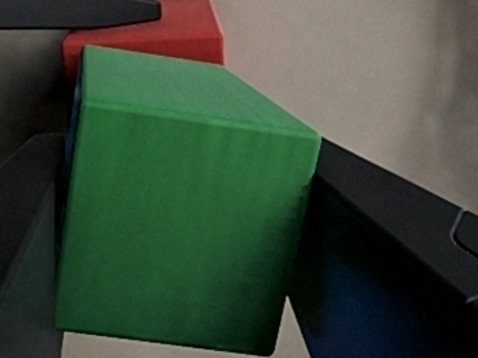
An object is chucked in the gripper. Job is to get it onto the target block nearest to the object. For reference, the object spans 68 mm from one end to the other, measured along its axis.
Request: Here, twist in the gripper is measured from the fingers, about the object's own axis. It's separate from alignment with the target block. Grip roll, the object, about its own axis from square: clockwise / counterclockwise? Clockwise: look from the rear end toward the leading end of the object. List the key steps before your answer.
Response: Across its leading end, its midline runs from (71, 115) to (210, 135)
Square in the fingers, that would run from (70, 129) to (211, 122)
So it's rolled about 11° clockwise
Answer: clockwise
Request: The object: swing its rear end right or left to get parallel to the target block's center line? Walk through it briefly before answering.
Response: Leading end at (141, 125)
50 mm back along its center line: (166, 193)
If it were straight, that would be at (126, 231)
The difference has a component of 34.4 px right
At about 7.28 px/mm, that's 34.4 / 7.28 = 4.7 mm
Its rear end leans asin(4.7 / 50) = 5° that way, so its leading end points left
Answer: left
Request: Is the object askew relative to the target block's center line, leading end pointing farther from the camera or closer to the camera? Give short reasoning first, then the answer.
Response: If it were straight, the object would be seen about 17° from end-on
It's seen about 11° from end-on
Its rear end leans 17 - 11 = 6° closer to the camera, so its leading end points farther from the camera
Answer: farther
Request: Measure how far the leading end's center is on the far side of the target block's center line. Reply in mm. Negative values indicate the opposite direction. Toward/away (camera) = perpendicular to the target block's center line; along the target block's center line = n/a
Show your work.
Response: Leading end at (141, 125), target block at (145, 117)
Gap along the axis ≈ 3.8 mm
Pushed straight on, it lands at (142, 120)
Its miss has a component of 3.1 px farther from the camera
Scale that way ≈ 4.78 px/mm
Offset = 3.1 / 4.78 = 0.6 mm
Answer: +0.6
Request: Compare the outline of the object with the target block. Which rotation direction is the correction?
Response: Counterclockwise
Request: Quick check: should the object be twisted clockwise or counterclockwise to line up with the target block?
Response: counterclockwise
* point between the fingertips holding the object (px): (155, 164)
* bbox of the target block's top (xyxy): [58, 32, 227, 195]
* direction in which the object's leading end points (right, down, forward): [-0.03, -0.25, 0.97]
